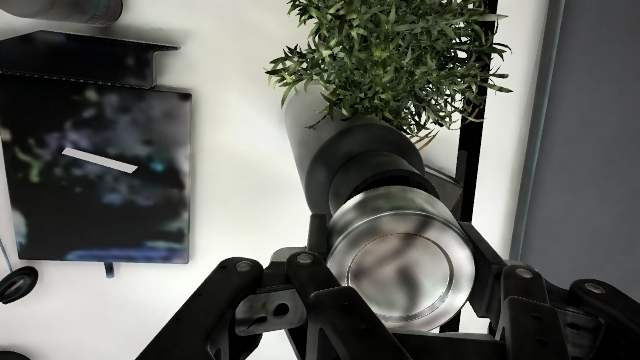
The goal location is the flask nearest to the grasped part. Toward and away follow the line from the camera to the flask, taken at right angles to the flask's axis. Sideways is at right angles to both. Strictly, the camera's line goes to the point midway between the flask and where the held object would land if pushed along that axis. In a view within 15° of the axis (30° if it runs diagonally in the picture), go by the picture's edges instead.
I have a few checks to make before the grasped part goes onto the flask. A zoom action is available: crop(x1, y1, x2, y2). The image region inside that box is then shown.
crop(280, 80, 560, 360)
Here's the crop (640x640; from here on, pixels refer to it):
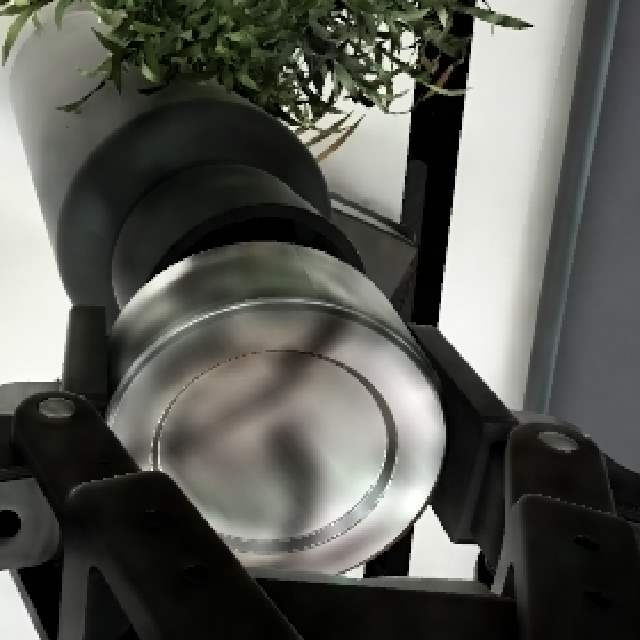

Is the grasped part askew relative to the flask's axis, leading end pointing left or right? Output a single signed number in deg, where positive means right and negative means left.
9

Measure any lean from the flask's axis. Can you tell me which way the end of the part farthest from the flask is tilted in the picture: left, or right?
Left

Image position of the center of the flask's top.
(255, 318)

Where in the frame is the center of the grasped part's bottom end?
(252, 382)

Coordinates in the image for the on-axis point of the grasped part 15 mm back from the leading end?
(265, 429)

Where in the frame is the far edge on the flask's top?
(311, 401)

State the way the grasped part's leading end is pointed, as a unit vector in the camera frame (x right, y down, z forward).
[0.02, -0.37, 0.93]

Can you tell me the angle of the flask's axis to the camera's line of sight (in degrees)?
32

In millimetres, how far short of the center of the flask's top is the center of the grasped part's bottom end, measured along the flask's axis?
17.4 mm

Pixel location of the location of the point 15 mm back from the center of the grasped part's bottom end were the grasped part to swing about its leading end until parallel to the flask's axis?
(280, 426)

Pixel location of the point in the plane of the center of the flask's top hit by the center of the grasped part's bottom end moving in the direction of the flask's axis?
(224, 339)

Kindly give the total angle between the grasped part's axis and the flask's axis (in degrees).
10
